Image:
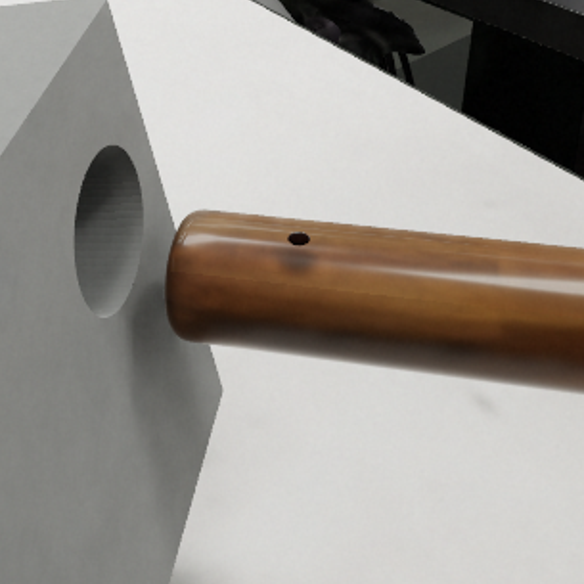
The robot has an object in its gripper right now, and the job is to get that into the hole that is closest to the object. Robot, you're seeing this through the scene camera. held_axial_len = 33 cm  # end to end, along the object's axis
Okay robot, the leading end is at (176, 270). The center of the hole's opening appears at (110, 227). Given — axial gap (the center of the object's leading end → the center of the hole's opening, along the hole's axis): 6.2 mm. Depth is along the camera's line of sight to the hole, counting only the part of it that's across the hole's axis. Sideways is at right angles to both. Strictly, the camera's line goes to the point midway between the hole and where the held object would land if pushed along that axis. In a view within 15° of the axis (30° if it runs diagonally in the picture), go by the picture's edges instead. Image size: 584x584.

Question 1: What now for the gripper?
Tilt the object's back end 6° toward the top of the picture and 4° nearer to the camera, pivoting on its leading end. Move the object 5 mm toward the top of the picture and 5 mm nearer to the camera. Then slide it straight in.
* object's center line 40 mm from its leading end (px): (536, 314)
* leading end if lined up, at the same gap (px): (158, 226)
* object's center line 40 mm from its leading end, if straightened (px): (529, 270)
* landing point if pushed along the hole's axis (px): (129, 270)
